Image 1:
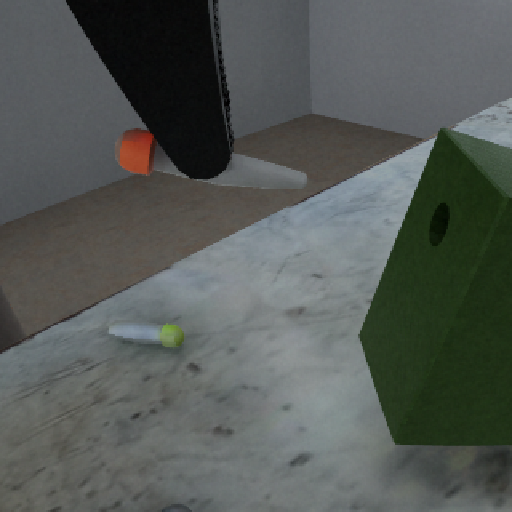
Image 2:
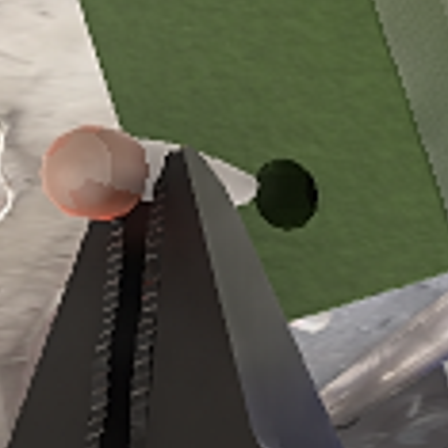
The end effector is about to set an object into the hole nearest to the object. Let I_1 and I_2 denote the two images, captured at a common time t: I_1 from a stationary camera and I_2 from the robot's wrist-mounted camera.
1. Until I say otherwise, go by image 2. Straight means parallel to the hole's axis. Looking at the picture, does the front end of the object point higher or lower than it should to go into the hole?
lower

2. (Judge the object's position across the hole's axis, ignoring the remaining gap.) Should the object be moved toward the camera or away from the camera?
away from the camera

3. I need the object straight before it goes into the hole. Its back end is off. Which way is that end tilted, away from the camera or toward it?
Away from the camera.

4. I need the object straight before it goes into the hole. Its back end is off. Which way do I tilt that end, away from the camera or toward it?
Toward the camera.
